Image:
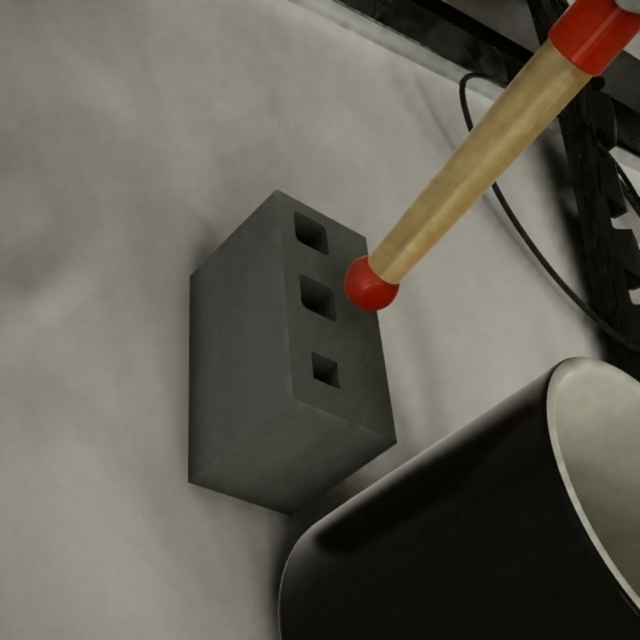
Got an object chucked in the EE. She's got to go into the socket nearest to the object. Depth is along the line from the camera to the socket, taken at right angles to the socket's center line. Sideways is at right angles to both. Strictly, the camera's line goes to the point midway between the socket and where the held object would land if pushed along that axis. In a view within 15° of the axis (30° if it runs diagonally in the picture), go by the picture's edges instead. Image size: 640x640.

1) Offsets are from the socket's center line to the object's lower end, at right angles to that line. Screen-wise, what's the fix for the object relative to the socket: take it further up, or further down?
Take it further up on the screen.
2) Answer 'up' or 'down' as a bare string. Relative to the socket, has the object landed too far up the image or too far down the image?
down
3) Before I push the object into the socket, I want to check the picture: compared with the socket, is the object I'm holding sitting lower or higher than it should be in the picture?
lower
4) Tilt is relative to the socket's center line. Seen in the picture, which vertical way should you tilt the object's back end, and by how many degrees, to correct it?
Down, 7.6°
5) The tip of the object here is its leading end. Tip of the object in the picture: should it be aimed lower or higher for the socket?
higher
